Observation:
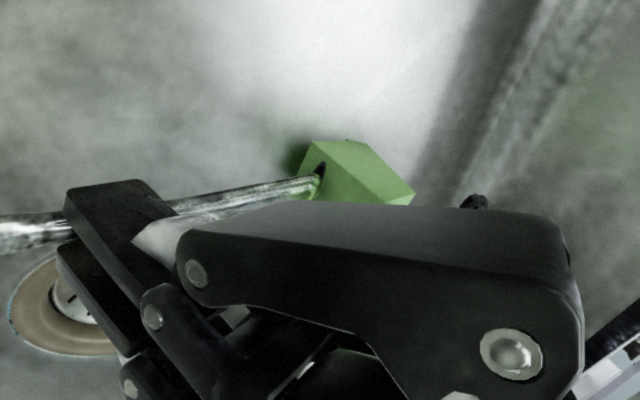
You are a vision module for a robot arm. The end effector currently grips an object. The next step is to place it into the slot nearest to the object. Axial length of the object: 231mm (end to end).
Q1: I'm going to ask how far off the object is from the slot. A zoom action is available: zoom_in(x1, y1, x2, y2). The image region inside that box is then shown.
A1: zoom_in(220, 100, 410, 290)
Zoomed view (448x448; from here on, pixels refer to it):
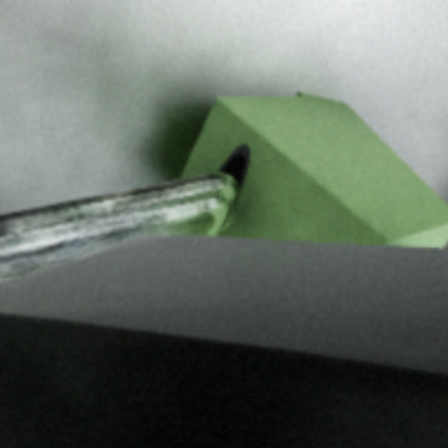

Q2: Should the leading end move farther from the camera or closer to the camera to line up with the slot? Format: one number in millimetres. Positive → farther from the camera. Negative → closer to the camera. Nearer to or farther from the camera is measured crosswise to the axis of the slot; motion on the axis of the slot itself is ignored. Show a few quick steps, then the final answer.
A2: Leading end at (231, 213), slot at (221, 197)
Gap along the axis ≈ 2.3 mm
Pushed straight in, it lands at (237, 212)
Its miss has a component of 14.0 px closer to the camera
Scale that way ≈ 3.45 px/mm
Offset = 14.0 / 3.45 = 4.1 mm
=> 4.1

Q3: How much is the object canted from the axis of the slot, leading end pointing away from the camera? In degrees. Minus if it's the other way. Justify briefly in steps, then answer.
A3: If it were straight, the object would be seen about 40° from end-on
It's seen about 40° from end-on
Its rear end leans 40 - 40 = 0°
=> 0
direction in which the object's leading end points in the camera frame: [0.63, -0.12, 0.77]
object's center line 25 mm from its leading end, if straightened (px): (148, 228)
